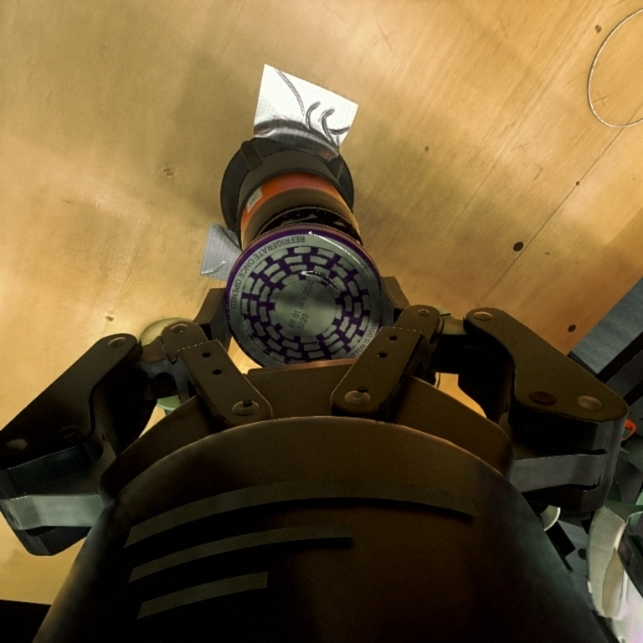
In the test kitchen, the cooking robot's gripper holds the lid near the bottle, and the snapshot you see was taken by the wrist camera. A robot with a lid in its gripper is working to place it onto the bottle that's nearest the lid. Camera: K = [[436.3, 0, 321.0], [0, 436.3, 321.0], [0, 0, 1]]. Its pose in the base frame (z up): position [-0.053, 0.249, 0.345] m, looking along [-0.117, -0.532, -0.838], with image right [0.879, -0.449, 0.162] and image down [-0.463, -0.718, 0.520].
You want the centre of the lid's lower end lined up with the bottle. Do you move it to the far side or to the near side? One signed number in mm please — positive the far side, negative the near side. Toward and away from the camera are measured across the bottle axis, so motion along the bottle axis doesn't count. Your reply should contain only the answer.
12
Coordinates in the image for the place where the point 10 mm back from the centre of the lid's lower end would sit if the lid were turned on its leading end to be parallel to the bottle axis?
x=308, y=314
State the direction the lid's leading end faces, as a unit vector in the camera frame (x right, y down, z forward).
[-0.04, -0.40, 0.92]
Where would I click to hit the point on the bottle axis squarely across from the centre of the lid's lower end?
x=326, y=320
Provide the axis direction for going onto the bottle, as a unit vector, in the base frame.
[0.00, 0.00, -1.00]
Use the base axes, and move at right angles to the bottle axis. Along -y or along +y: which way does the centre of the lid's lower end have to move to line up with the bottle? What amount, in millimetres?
-y, 13 mm
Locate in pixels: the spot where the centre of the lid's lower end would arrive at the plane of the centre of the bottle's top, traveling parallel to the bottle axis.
x=293, y=256
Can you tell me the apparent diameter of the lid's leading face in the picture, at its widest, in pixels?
158 px
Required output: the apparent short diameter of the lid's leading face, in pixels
147 px
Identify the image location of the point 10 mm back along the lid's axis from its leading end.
x=305, y=311
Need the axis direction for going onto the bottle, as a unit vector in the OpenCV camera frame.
[-0.16, -0.52, 0.84]
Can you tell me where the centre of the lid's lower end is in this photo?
x=305, y=302
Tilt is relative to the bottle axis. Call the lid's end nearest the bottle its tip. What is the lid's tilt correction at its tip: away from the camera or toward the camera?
The tip needs 10° toward the camera.
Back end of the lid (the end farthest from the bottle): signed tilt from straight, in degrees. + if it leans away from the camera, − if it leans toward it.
-10°
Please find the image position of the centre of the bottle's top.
x=310, y=272
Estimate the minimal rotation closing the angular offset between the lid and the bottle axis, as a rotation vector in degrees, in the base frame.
[11, 2, 0]
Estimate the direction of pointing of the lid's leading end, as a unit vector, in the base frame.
[0.04, -0.18, -0.98]
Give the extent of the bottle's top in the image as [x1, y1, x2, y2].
[254, 218, 364, 320]
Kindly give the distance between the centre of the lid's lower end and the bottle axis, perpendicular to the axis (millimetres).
14 mm
